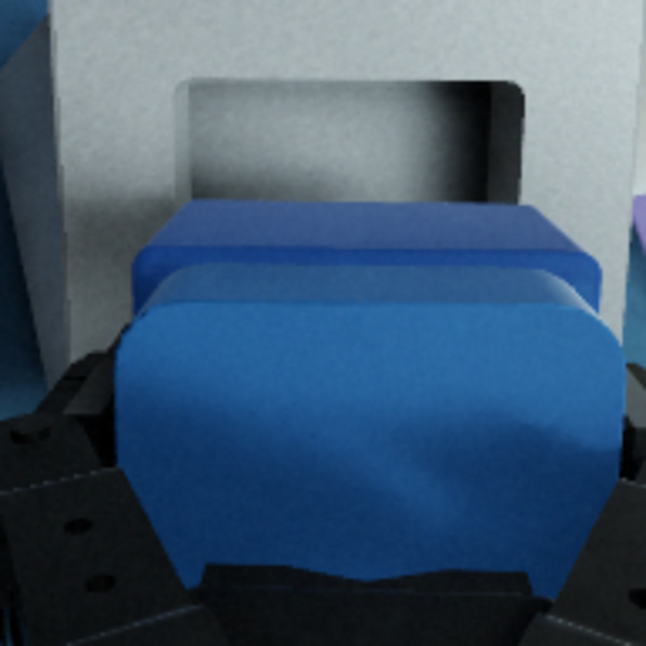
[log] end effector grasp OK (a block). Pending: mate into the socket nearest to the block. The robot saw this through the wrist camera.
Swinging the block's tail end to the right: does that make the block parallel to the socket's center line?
Yes

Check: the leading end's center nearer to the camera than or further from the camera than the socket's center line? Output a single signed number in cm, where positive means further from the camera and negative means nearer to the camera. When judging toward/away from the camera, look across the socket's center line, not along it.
1.84
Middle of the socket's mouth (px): (348, 251)
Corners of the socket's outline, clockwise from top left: (172, 78), (526, 80), (508, 409), (180, 412)
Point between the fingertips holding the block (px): (360, 383)
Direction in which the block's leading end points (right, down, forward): [0.01, -0.19, 0.98]

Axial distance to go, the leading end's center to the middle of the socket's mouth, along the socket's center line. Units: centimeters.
Can't tell exactly from this far: probably 1.10 to 3.00 cm. A closer look would help.
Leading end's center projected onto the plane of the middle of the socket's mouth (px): (350, 341)
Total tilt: 4°
